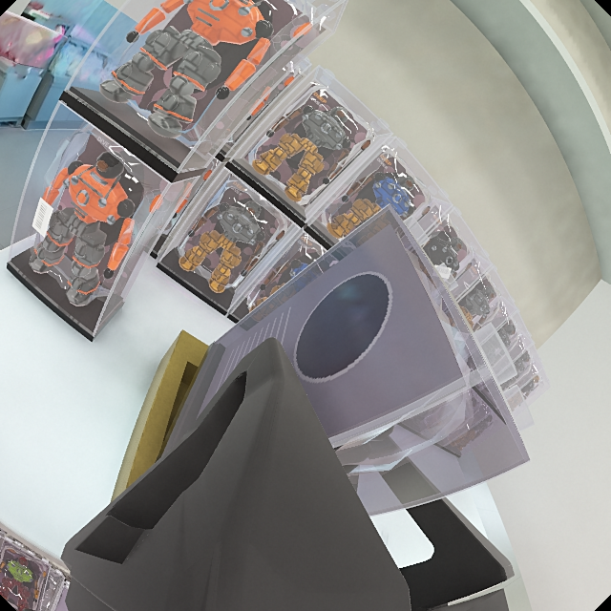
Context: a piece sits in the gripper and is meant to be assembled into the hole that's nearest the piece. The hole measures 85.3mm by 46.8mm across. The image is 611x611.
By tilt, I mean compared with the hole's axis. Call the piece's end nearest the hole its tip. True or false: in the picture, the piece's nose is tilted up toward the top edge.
True
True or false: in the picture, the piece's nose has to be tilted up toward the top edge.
False
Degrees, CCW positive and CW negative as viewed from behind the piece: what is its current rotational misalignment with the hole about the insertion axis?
-5°
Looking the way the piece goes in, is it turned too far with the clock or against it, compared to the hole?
With it
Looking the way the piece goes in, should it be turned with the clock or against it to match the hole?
Against it
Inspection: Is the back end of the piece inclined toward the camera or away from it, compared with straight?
The back end is inclined 5° toward the camera.
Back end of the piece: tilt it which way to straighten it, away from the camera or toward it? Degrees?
Away from the camera, 5°
